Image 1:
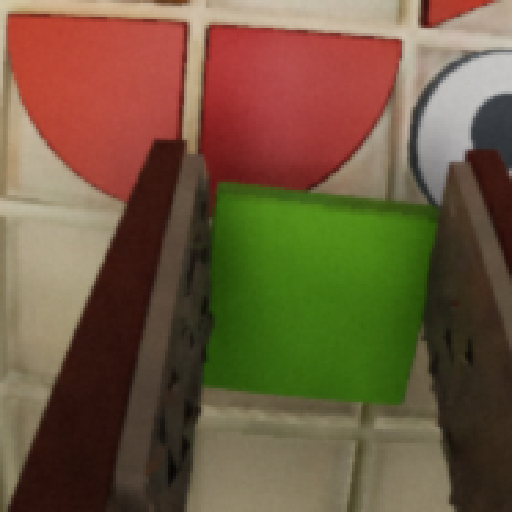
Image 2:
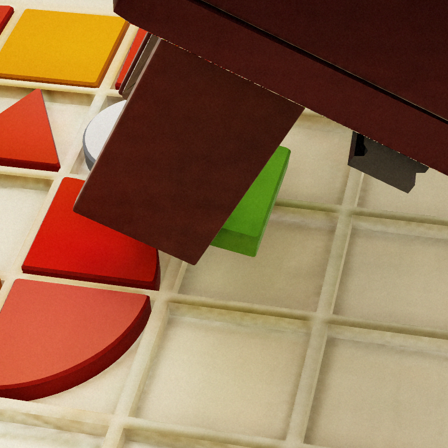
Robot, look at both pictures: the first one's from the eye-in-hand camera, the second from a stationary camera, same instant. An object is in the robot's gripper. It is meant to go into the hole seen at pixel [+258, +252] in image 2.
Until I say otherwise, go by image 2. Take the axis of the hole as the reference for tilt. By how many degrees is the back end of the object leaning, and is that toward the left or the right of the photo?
9°, toward the right.

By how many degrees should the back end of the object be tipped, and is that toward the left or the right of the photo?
9°, toward the left.

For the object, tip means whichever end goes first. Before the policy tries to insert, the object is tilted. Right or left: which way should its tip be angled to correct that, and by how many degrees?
Right, 9 degrees

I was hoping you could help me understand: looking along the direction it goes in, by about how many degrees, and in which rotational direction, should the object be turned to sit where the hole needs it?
2° counterclockwise

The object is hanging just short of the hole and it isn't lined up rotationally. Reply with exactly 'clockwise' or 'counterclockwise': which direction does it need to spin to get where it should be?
counterclockwise

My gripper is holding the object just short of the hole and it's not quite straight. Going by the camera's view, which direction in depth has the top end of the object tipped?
Toward the camera

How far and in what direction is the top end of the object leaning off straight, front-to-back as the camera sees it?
2° toward the camera

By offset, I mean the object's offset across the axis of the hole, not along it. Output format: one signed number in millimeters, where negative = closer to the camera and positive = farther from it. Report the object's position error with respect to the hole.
6.4

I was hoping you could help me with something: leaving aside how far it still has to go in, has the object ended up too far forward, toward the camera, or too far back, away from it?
back

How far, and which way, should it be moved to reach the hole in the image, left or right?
9.3 mm right

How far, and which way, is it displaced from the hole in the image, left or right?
9.3 mm left

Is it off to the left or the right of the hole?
left
